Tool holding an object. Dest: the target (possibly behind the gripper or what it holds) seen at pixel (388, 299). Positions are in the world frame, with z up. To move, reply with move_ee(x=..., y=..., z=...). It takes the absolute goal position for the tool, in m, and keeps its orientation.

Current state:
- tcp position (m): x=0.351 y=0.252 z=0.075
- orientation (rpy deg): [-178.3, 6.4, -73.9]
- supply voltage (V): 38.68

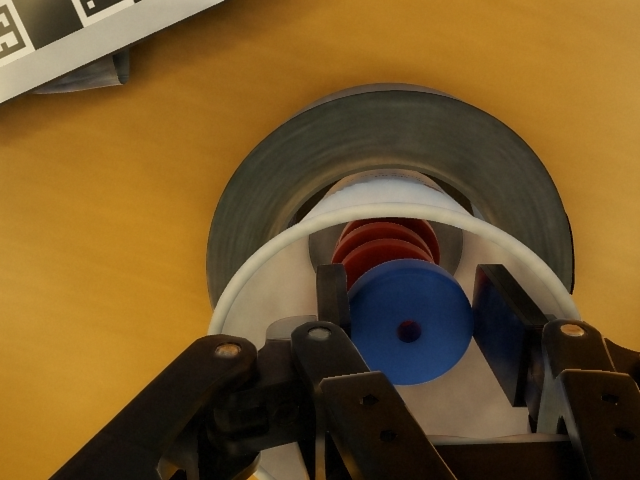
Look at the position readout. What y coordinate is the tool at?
0.252
